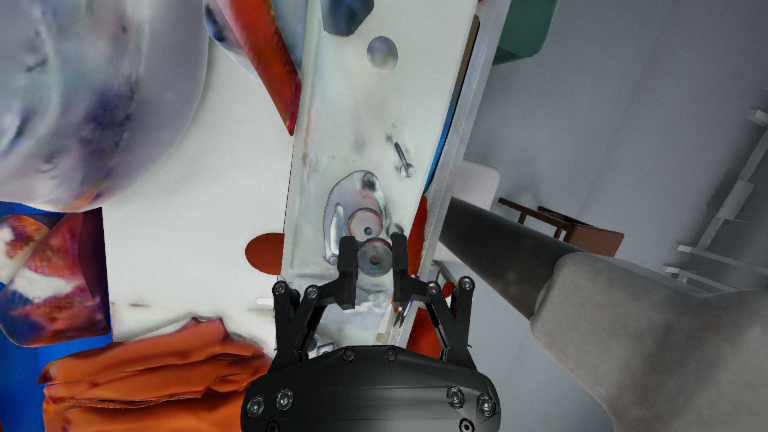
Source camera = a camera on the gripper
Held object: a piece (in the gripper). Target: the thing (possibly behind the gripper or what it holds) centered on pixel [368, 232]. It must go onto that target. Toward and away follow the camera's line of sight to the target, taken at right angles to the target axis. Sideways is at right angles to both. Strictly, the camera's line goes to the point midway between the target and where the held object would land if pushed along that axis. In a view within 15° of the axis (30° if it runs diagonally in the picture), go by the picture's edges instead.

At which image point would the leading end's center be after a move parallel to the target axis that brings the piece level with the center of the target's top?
(368, 235)
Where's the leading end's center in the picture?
(376, 254)
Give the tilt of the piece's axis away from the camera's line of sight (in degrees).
23 deg
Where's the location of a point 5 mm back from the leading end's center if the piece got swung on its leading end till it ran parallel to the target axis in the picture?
(377, 258)
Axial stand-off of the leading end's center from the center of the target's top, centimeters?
3.04 cm
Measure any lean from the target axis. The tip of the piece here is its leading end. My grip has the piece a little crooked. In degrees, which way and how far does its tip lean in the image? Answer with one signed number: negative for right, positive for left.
-12°
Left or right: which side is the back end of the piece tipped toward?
Left
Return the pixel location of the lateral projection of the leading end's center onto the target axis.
(376, 250)
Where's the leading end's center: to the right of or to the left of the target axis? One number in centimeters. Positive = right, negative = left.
-0.10
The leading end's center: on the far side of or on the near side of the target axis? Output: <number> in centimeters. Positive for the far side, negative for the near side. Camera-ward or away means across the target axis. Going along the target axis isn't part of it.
0.21
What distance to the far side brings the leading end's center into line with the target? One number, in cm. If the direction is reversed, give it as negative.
-0.21
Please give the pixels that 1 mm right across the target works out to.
1.4
